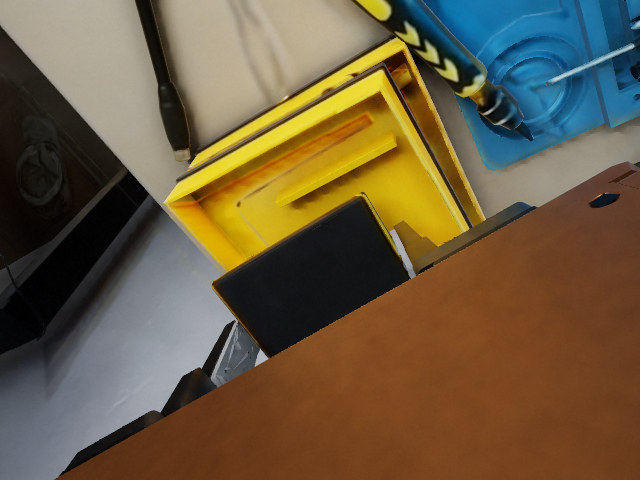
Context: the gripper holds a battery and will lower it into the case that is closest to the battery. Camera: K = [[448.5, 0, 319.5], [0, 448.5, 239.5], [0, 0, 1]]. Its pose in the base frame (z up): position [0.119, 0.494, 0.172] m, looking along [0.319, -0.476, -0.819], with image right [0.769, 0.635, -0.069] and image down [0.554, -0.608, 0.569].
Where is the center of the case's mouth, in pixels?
(367, 289)

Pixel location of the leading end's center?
(344, 322)

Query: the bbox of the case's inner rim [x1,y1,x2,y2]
[168, 77, 533, 413]

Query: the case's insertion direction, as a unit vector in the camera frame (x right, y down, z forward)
[0.07, -0.57, 0.82]

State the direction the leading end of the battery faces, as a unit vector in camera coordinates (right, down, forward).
[-0.06, -0.38, 0.92]

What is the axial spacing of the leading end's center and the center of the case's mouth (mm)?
17.0 mm

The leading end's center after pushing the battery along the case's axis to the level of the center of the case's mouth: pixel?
(345, 294)

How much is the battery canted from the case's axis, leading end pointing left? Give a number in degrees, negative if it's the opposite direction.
+8

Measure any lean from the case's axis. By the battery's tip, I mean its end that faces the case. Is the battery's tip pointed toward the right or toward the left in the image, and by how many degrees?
Toward the left, 8°

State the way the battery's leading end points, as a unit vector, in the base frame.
[0.04, -0.25, -0.97]

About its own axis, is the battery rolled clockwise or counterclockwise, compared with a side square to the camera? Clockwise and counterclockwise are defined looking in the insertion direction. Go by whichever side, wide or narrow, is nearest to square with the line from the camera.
Counterclockwise

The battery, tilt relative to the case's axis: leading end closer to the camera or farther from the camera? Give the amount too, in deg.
Farther, 12 degrees

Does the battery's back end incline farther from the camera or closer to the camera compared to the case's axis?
Closer

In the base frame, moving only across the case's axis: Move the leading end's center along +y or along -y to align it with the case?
+y

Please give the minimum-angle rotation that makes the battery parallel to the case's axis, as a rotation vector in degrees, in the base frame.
[14, 3, 0]

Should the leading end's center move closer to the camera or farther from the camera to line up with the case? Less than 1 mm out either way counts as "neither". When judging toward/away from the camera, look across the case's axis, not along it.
Closer

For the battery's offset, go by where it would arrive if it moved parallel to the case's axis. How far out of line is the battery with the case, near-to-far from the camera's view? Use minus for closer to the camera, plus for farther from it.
+3.3 mm

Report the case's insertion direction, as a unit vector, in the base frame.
[0.00, 0.00, -1.00]
